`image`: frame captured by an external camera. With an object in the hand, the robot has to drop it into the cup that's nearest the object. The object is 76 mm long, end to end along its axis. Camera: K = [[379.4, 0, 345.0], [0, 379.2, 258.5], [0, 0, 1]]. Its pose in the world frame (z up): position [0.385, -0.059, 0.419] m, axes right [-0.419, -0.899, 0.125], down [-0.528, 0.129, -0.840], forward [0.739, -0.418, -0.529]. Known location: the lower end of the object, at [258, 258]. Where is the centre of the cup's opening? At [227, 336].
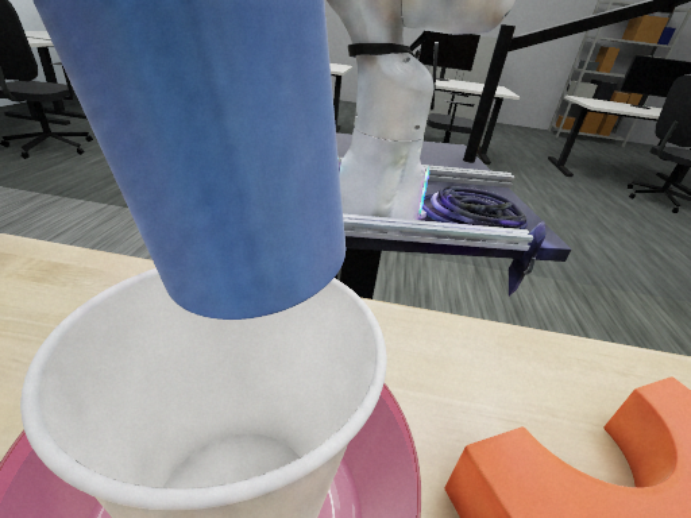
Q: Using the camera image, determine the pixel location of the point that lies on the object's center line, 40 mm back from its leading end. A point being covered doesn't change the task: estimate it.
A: [212, 63]
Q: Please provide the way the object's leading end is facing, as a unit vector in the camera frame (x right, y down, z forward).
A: [0.05, 0.80, 0.60]
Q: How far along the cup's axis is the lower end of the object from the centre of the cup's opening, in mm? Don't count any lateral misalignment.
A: 21.8 mm
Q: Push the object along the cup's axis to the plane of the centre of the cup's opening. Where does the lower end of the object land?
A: [258, 329]
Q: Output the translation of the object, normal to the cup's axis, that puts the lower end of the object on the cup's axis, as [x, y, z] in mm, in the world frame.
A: [-0.2, 7.8, 0.0]
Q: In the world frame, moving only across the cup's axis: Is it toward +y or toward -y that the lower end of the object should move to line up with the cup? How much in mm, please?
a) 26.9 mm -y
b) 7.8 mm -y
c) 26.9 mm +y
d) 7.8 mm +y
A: d
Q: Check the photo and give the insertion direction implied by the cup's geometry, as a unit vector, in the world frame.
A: [0.00, 0.00, -1.00]
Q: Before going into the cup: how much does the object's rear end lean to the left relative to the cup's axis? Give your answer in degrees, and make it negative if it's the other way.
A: 11
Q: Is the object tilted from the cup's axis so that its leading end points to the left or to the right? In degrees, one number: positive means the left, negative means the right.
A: -11
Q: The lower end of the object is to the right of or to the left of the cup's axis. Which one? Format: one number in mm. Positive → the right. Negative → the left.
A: 7.6
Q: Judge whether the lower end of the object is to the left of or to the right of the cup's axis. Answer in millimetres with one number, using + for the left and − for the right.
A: -7.6
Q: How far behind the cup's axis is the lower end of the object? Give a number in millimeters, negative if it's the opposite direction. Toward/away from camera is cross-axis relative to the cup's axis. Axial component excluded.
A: 1.7
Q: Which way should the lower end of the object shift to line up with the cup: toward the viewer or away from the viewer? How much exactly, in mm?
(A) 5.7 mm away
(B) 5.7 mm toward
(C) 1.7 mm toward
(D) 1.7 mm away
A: C
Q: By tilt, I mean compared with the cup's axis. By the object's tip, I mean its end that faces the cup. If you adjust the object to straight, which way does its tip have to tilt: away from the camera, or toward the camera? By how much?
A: Toward the camera, 2 degrees
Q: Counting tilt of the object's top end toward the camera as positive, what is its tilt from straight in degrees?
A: 2°
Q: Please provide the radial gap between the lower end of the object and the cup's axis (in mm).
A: 7.8 mm
